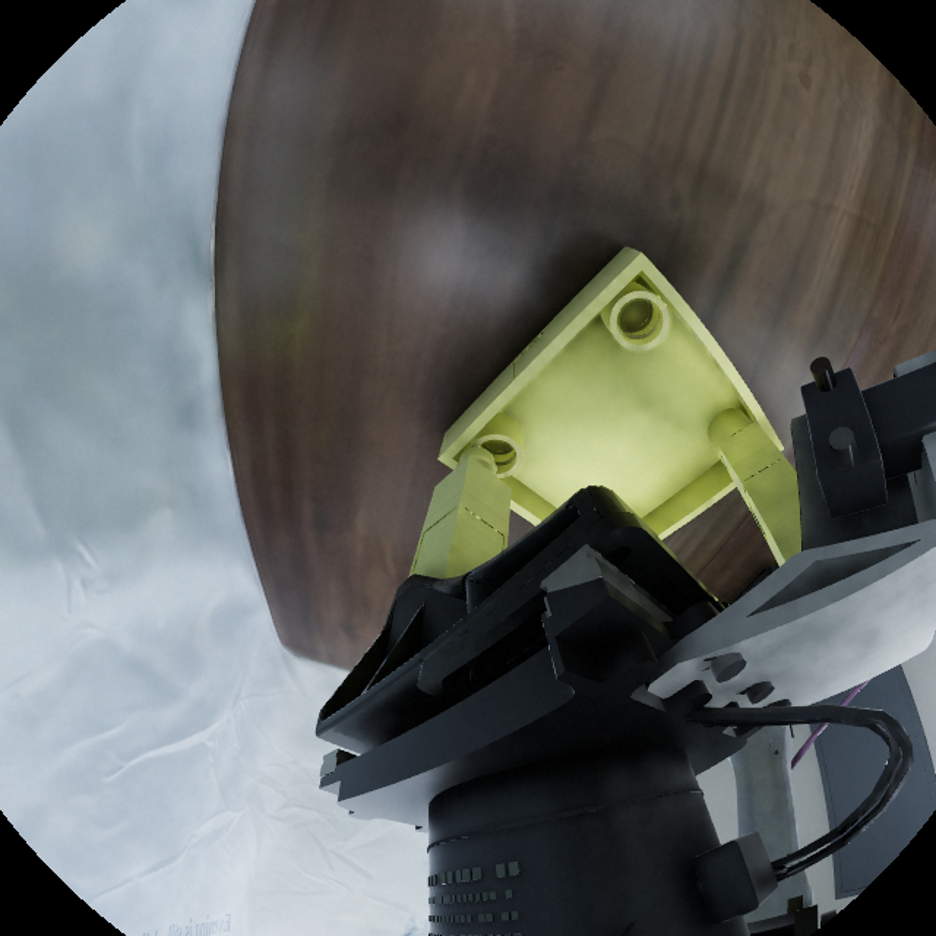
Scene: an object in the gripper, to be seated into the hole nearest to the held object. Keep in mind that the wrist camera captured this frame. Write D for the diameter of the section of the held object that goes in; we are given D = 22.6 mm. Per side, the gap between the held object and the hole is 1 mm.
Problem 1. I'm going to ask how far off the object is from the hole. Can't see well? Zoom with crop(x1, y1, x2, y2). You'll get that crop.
crop(410, 420, 560, 570)
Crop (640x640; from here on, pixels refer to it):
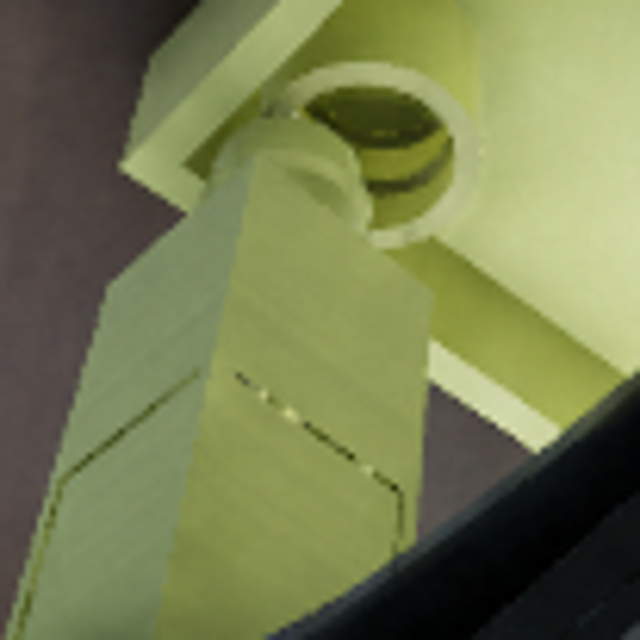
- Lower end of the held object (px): [288, 173]
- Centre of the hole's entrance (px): [367, 159]
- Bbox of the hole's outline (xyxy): [277, 84, 455, 229]
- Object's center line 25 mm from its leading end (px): [267, 286]
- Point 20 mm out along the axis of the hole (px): [359, 247]
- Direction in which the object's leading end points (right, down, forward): [0.13, -0.59, 0.80]
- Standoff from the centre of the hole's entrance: 0.0011 m
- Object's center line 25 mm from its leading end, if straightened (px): [271, 287]
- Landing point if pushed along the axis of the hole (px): [289, 169]
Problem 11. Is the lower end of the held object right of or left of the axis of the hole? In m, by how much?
0.0106 m left
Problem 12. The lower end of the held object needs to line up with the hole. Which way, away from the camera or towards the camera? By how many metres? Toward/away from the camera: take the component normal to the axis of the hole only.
0.0033 m towards
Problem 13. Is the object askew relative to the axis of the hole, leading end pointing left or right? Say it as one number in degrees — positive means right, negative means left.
+1.2
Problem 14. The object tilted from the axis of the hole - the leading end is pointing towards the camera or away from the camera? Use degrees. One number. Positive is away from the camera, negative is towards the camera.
+0.2
